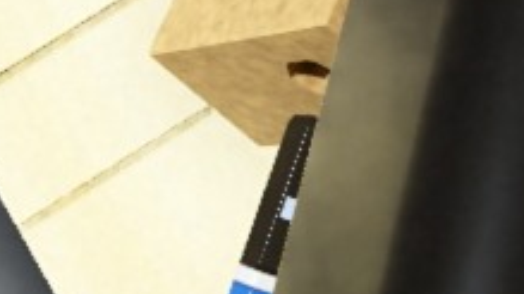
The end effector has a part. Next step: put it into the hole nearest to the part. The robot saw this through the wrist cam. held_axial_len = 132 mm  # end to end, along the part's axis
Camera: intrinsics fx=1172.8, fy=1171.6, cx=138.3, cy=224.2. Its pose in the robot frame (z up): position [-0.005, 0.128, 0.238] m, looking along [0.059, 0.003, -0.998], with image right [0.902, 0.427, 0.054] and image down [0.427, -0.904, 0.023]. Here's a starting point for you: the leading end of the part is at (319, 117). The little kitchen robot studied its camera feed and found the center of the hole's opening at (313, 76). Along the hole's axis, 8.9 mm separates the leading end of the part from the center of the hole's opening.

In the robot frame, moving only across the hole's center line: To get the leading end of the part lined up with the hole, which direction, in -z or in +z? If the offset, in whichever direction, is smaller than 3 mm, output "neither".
-z
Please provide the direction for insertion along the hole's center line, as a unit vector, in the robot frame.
[0.00, 0.96, -0.29]
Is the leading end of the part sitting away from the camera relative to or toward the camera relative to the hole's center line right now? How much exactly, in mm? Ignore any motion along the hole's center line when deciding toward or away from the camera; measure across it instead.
6.4 mm toward
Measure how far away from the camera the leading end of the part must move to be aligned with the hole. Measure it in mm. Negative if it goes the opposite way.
6.4
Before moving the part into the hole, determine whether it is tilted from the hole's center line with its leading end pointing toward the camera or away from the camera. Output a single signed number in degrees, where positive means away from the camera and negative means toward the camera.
-20
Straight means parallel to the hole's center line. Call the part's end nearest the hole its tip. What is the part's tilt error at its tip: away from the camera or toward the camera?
The tip is off by 20° toward the camera.
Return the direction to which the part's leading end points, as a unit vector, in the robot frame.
[-0.12, 0.99, 0.04]
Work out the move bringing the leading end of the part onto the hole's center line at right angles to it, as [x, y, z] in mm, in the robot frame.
[-1.9, -2.0, -6.5]
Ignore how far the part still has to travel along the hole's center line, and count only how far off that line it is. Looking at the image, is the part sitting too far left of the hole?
No
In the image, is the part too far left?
No
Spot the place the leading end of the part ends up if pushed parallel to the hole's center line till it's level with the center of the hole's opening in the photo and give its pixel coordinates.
(340, 65)
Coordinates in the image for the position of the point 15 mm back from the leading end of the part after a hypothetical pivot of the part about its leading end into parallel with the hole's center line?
(281, 210)
